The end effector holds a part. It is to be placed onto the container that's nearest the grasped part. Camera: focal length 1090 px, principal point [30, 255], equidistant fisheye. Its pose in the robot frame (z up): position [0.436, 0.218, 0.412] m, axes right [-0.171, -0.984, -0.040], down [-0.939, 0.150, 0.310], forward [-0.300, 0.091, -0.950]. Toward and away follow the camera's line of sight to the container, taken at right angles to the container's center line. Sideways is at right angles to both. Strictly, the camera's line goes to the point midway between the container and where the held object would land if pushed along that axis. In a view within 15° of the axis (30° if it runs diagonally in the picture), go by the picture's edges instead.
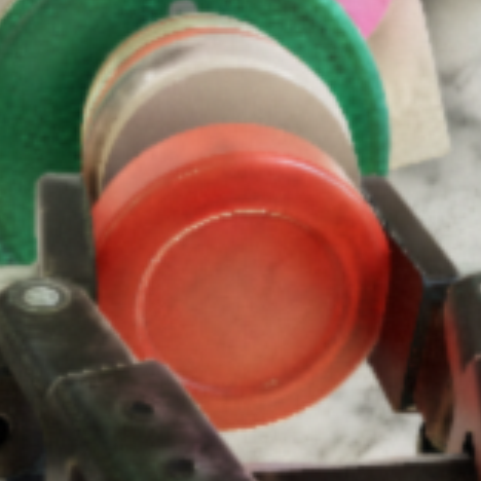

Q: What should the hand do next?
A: Tilt the part's rear end 9.0 deg nearer to the camera, pivoting on its leading end. Move the part 4.9 mm to the right and 7.3 mm nearer to the camera. Then slide it straight on.
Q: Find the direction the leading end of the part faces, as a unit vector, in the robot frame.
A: [0.16, 0.02, -0.99]
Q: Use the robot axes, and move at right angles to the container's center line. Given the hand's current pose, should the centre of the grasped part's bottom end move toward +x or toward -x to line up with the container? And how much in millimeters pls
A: +x, 8.4 mm
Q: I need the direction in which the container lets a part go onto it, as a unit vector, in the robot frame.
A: [0.00, 0.00, -1.00]
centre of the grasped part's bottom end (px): [226, 261]
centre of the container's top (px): [232, 198]
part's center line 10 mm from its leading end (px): [238, 294]
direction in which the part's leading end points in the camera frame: [-0.01, -0.45, 0.89]
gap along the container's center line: 4.1 mm
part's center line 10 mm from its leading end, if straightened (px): [235, 284]
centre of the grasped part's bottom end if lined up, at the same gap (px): [236, 205]
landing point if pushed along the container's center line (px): [222, 253]
